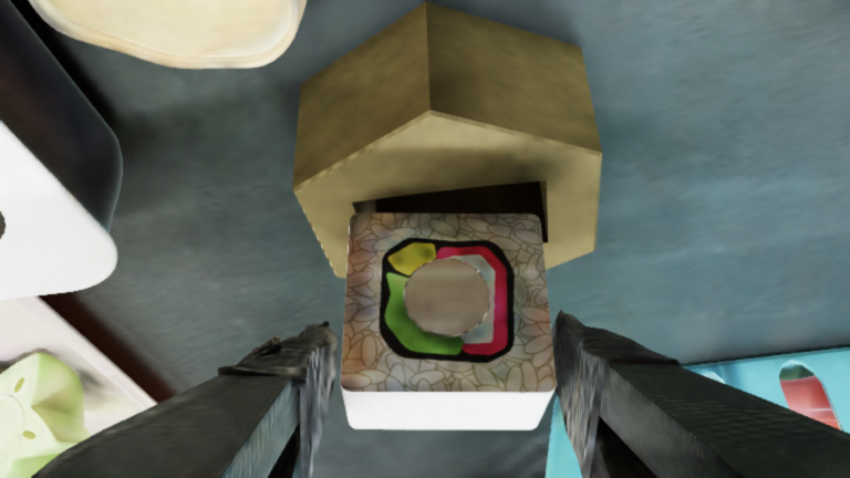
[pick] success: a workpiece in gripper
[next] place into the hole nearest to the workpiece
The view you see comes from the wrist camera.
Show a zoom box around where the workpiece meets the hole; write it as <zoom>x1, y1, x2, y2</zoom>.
<zoom>240, 118, 600, 478</zoom>
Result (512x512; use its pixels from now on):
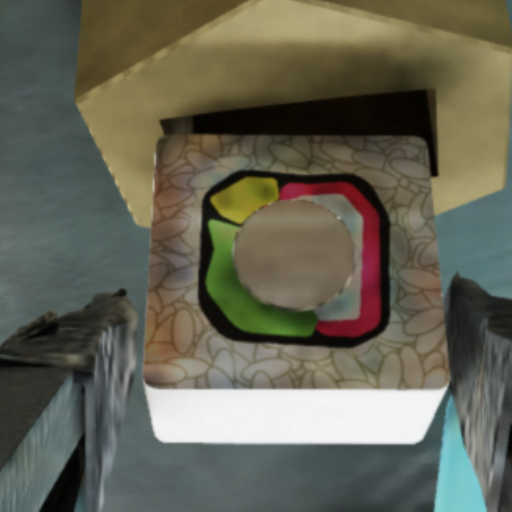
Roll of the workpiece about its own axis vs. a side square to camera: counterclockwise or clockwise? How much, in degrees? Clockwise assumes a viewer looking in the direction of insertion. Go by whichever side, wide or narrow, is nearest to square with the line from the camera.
2.7° clockwise
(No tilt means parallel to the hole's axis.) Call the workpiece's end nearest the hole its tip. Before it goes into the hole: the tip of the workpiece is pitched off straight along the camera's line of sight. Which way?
Toward the lens
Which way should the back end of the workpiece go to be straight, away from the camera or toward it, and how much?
Toward the camera, 1.8 degrees.
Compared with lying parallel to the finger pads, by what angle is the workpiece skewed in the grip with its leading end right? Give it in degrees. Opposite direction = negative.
0.5
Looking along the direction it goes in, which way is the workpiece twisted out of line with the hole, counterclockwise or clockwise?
It's twisted 9.7° clockwise out of line.
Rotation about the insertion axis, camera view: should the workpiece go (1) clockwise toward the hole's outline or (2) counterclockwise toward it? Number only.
2
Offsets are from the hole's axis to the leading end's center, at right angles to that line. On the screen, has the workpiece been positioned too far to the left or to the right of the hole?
It has been positioned too far to the left.
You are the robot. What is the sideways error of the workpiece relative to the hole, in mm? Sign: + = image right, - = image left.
-2.5 mm
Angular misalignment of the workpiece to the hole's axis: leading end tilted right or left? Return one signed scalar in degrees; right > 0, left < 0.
1.5
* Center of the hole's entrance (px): (304, 149)
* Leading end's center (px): (289, 174)
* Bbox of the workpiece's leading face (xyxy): [156, 133, 426, 210]
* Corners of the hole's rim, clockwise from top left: (157, 117), (435, 86), (438, 178), (192, 203)
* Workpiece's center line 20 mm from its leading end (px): (291, 301)
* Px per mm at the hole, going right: 6.8
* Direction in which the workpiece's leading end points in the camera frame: [0.00, -0.86, 0.52]
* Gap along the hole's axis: 4.3 mm
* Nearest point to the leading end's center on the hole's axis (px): (306, 173)
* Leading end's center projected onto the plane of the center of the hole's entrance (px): (287, 150)
